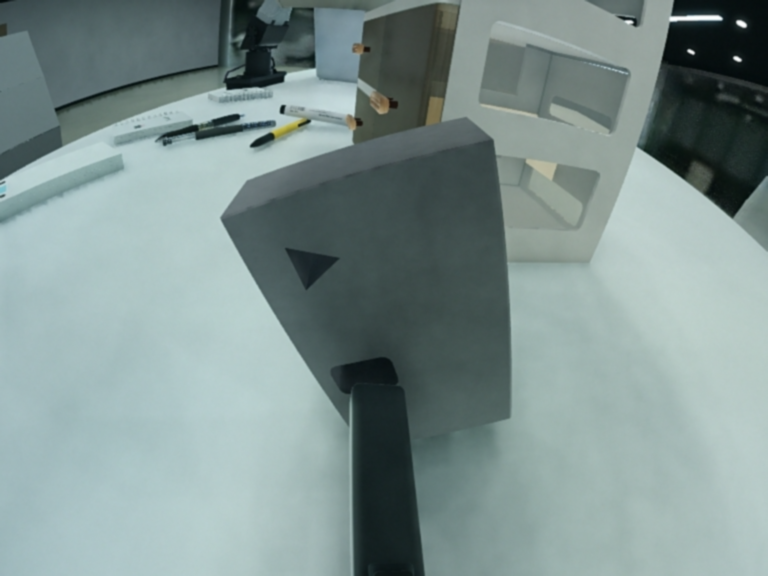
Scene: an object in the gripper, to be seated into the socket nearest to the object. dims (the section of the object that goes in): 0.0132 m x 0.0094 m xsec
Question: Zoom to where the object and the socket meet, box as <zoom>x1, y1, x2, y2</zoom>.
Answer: <zoom>210, 236, 550, 576</zoom>
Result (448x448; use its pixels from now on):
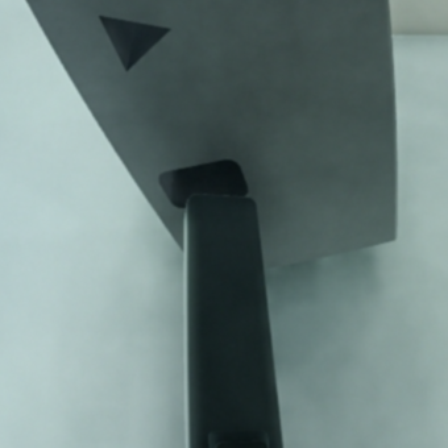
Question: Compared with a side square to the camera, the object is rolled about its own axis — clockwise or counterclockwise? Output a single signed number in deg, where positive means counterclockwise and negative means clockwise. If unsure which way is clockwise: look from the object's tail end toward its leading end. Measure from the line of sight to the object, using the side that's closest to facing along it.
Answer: -8
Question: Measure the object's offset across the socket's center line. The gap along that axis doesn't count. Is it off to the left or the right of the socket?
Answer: right
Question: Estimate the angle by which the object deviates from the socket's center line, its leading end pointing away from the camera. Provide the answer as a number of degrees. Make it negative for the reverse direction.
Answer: 1
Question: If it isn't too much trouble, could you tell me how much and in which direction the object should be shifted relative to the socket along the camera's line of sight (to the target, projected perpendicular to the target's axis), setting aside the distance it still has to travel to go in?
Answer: 2 mm toward the camera
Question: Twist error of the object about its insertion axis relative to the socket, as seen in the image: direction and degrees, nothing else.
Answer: clockwise 23°
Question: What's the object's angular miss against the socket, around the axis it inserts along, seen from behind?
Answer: 23 degrees clockwise
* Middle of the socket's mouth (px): (203, 185)
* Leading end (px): (219, 205)
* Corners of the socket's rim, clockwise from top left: (153, 173), (236, 157), (251, 195), (175, 210)
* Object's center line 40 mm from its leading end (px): (230, 412)
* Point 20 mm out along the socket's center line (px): (205, 277)
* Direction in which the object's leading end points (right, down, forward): [-0.05, -0.60, 0.80]
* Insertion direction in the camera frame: [-0.04, -0.62, 0.79]
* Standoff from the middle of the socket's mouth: 3 mm
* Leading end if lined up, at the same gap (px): (204, 199)
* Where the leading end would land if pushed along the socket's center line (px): (218, 191)
